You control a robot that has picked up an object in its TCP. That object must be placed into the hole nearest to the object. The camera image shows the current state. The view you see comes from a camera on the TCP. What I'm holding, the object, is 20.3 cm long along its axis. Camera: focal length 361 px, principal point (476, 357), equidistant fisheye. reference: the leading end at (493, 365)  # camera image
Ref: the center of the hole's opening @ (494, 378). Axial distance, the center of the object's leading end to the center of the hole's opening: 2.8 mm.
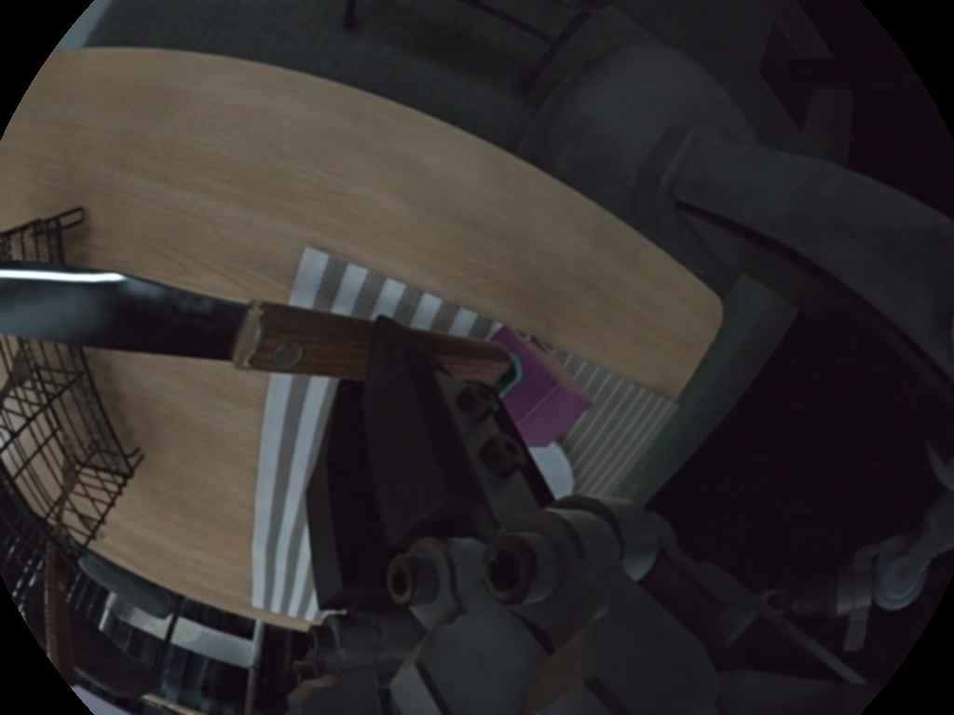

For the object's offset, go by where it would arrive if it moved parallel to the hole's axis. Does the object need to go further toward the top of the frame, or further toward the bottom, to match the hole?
Further toward the bottom
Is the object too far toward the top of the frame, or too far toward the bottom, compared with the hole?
Too far toward the top
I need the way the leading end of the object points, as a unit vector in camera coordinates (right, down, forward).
[0.52, 0.08, 0.85]
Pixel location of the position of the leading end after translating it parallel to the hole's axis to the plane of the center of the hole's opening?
(496, 367)
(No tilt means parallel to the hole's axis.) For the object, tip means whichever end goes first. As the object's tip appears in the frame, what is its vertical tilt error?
Tip tilted up
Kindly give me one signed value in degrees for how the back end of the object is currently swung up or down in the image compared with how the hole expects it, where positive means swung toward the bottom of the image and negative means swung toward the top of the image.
+8°
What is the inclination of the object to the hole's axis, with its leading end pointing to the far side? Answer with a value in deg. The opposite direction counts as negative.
4
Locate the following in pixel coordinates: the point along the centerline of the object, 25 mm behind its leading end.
(457, 361)
